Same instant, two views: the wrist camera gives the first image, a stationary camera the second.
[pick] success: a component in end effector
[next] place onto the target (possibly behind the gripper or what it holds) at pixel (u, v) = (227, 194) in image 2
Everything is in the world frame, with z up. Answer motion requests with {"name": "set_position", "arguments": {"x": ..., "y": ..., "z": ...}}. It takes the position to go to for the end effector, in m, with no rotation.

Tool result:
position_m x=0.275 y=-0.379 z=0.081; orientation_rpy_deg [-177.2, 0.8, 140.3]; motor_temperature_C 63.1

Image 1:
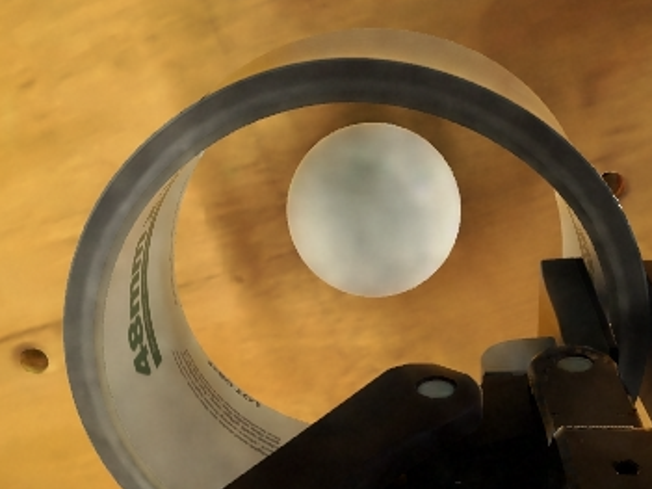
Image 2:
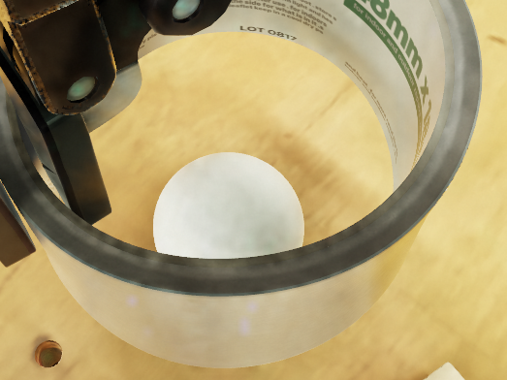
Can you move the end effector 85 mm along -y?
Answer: {"name": "set_position", "arguments": {"x": 0.275, "y": -0.464, "z": 0.081}}
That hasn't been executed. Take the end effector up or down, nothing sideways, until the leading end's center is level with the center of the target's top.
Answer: {"name": "set_position", "arguments": {"x": 0.275, "y": -0.379, "z": 0.070}}
